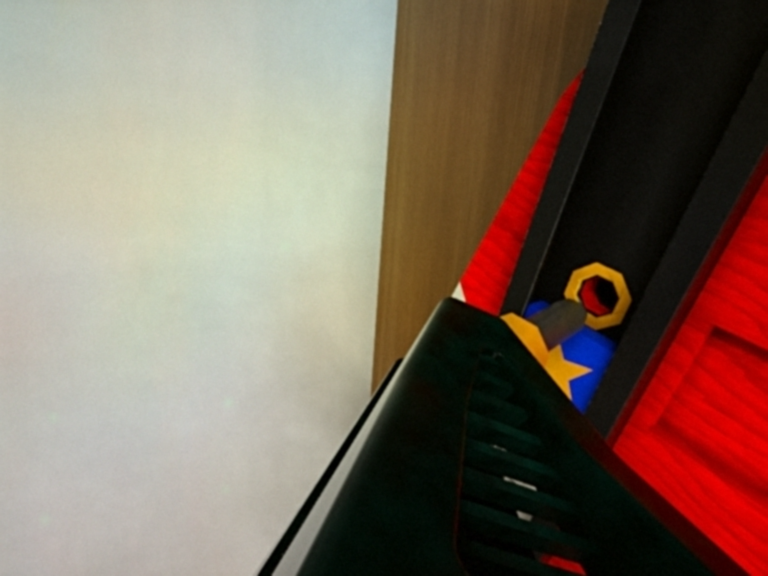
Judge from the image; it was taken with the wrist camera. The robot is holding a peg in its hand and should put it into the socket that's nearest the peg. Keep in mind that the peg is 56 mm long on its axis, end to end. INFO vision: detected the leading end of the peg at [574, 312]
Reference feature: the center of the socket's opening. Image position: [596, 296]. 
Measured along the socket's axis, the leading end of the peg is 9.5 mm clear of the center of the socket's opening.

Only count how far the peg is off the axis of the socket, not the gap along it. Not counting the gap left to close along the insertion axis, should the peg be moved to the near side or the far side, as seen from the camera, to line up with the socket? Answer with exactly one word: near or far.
near
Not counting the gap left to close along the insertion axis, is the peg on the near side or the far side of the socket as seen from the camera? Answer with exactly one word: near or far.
far
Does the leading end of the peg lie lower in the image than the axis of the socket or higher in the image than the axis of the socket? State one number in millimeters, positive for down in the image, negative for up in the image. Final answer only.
+2.6
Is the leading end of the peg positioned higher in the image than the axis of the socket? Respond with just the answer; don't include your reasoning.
No
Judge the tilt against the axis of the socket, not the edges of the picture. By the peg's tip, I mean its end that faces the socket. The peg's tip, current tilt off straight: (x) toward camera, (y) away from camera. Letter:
y
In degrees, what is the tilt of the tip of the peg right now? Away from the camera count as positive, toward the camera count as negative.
+2°
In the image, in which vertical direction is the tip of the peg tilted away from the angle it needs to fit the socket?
Up
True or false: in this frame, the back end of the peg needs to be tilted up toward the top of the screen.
True
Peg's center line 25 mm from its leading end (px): [526, 341]
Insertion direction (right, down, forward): [0.79, -0.12, 0.60]
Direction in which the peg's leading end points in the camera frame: [0.73, -0.24, 0.64]
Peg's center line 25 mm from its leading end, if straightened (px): [518, 328]
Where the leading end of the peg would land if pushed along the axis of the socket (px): [591, 307]
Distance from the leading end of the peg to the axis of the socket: 3.4 mm
